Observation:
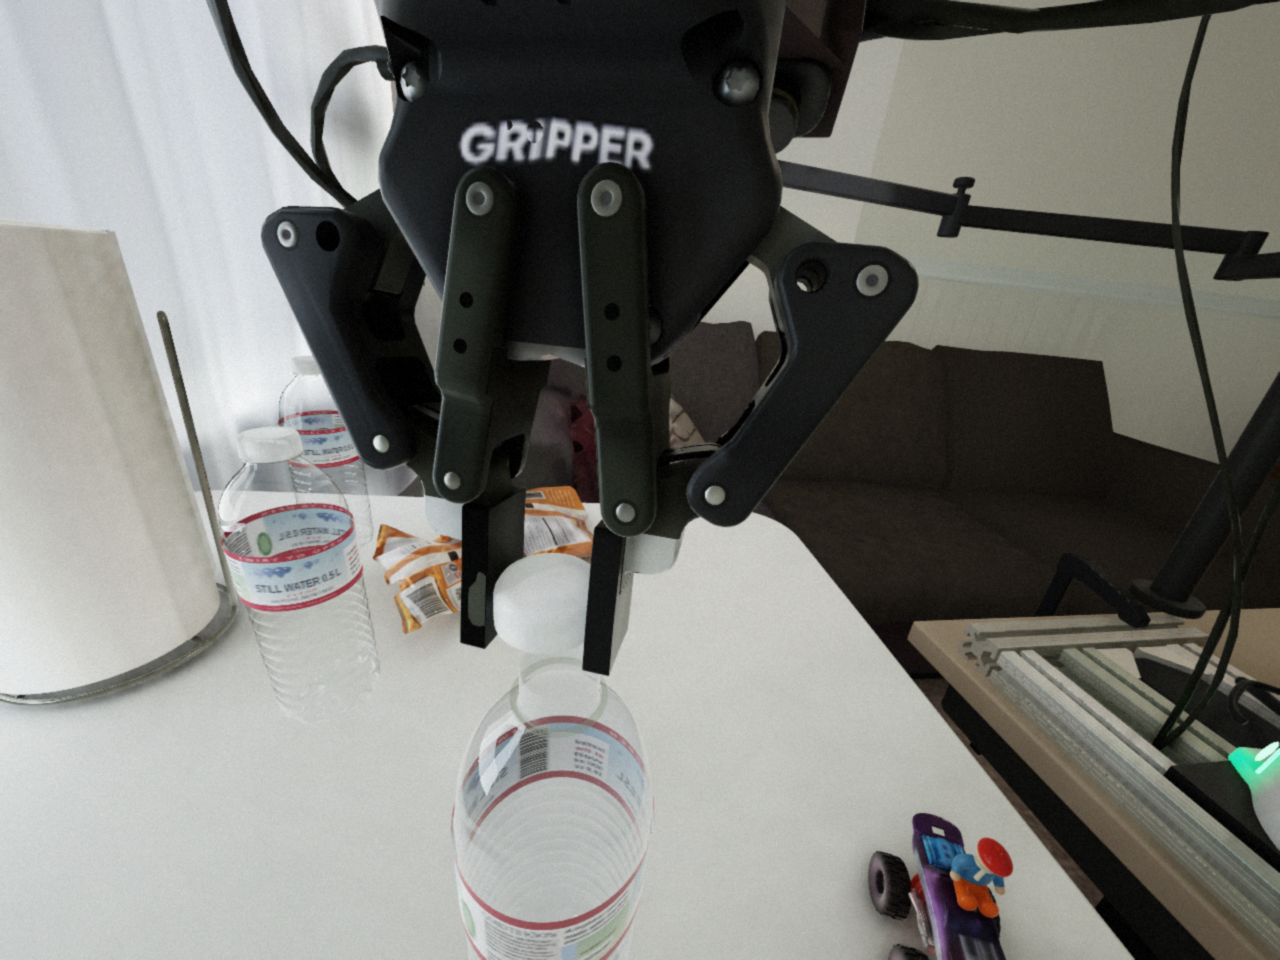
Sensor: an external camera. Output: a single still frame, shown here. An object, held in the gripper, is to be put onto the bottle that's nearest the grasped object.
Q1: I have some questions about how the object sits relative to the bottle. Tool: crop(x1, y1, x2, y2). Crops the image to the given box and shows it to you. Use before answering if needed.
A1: crop(440, 560, 620, 740)
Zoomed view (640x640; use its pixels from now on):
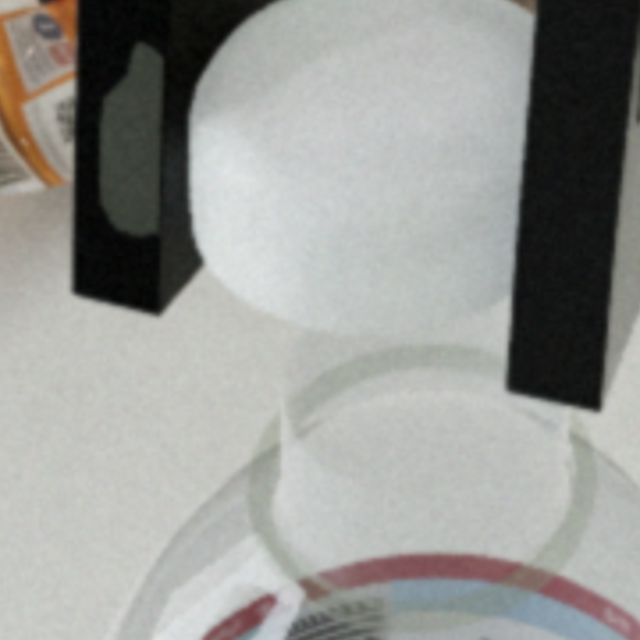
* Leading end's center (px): (388, 198)
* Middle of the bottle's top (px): (429, 376)
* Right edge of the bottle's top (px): (574, 372)
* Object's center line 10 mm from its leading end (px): (389, 90)
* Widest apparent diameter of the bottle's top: 293 px
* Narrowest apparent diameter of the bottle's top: 218 px
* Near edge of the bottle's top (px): (427, 496)
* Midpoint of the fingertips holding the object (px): (387, 267)
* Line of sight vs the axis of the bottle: 45 degrees
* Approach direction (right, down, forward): [-0.10, 0.91, 0.40]
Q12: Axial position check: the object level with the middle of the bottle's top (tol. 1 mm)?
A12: No
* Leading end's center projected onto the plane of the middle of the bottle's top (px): (384, 352)
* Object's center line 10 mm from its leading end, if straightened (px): (391, 88)
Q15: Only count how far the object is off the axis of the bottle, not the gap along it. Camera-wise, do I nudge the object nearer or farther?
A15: nearer
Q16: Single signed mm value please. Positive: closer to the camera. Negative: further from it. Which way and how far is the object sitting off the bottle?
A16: -2.7
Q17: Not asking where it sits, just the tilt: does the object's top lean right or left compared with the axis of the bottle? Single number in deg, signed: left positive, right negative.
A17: 1
